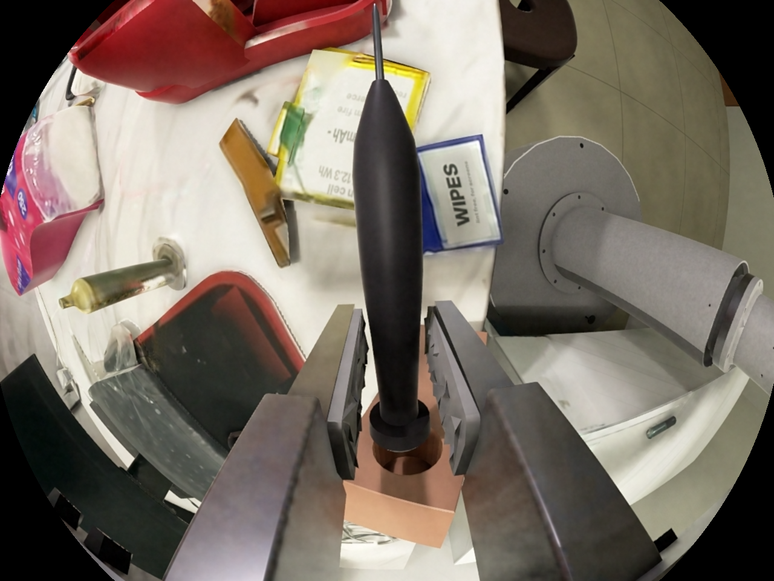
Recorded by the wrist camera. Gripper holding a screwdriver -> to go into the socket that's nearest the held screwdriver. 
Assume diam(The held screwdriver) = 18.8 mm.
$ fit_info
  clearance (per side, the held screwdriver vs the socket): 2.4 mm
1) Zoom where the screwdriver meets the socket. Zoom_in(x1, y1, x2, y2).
zoom_in(230, 260, 550, 580)
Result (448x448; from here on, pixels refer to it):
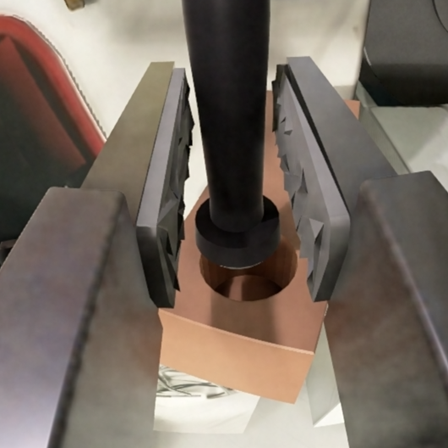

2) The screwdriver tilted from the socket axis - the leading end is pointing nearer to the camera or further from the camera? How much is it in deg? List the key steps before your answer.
If it were straight, the screwdriver would be seen about 39° from end-on
It's seen about 41° from end-on
Its tail end leans 41 - 39 = 2° further from the camera, so its leading end points nearer to the camera
Answer: 2 degrees nearer

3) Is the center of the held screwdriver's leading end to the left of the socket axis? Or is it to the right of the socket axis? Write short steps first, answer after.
Leading end at (238, 241), socket at (248, 260)
Gap along the axis ≈ 8.6 mm
Pushed straight in, it lands at (238, 263)
Its miss has a component of 9.7 px to the left
Scale that way ≈ 4.17 px/mm
Offset = 9.7 / 4.17 = 2.3 mm
Answer: left

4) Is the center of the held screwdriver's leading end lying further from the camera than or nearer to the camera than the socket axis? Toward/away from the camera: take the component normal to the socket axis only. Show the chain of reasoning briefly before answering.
Leading end at (238, 241), socket at (248, 260)
Gap along the axis ≈ 8.6 mm
Pushed straight in, it lands at (238, 263)
Its miss has a component of 2.3 px nearer to the camera
Scale that way ≈ 3.2 px/mm
Offset = 2.3 / 3.2 = 0.7 mm
Answer: nearer

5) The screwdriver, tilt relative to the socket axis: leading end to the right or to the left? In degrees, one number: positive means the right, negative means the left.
+1
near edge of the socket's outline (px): (249, 301)
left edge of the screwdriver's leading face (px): (198, 242)
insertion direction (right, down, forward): [0.05, 0.93, 0.36]
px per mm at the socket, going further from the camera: 3.2
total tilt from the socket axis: 2 degrees
